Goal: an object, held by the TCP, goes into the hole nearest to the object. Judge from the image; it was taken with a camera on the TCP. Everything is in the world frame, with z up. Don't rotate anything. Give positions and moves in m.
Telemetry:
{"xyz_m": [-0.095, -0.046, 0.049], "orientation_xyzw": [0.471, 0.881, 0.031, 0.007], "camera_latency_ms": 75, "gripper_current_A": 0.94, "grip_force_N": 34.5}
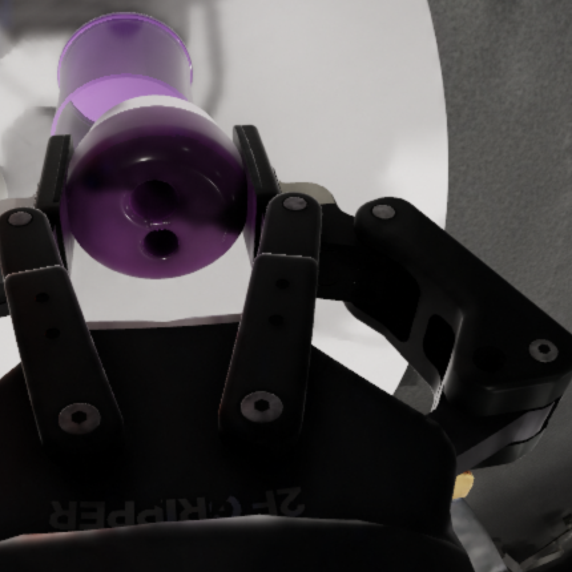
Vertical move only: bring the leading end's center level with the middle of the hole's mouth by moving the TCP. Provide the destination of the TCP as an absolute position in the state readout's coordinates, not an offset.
[-0.095, -0.046, 0.039]

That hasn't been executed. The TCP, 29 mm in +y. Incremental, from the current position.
[0.000, 0.029, 0.000]
